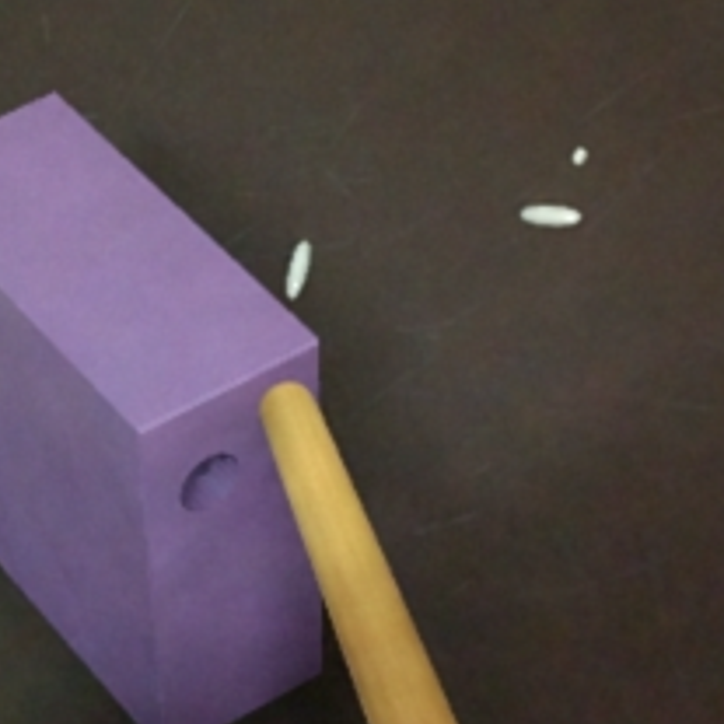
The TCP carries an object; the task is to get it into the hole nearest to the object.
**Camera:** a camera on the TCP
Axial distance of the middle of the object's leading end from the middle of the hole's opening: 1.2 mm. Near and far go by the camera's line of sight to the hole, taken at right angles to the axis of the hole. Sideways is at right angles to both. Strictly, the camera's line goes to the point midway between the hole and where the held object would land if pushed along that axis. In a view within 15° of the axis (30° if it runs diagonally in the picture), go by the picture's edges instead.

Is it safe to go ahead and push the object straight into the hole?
No. Tilt the object's tail end 15° right and 19° away from the camera, pivoting on its leading end. Move the object 10 mm left and 3 mm away from the camera. Then guide it straight in.
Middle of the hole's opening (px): x=209, y=482
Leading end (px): x=284, y=400
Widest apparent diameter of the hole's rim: 73 px
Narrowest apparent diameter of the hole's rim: 43 px
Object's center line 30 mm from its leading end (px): x=365, y=606
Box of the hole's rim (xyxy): [179, 452, 239, 511]
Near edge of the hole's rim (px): x=194, y=467
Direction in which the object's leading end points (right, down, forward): [-0.14, -0.64, 0.76]
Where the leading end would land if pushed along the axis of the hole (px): x=276, y=393
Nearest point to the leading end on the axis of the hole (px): x=217, y=490
